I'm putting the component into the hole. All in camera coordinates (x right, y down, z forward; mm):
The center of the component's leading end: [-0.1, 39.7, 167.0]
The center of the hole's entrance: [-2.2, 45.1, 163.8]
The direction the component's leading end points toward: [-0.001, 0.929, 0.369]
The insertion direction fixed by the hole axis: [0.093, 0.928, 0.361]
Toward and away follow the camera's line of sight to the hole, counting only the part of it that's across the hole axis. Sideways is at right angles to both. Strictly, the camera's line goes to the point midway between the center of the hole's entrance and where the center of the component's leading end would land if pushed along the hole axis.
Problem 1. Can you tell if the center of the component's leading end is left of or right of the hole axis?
right

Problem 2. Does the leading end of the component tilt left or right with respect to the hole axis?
left

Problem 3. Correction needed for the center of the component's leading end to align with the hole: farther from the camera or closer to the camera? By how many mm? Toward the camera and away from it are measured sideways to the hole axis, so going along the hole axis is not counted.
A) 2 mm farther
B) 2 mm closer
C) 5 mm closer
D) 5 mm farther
C

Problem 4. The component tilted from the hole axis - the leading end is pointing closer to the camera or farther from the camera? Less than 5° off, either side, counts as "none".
none
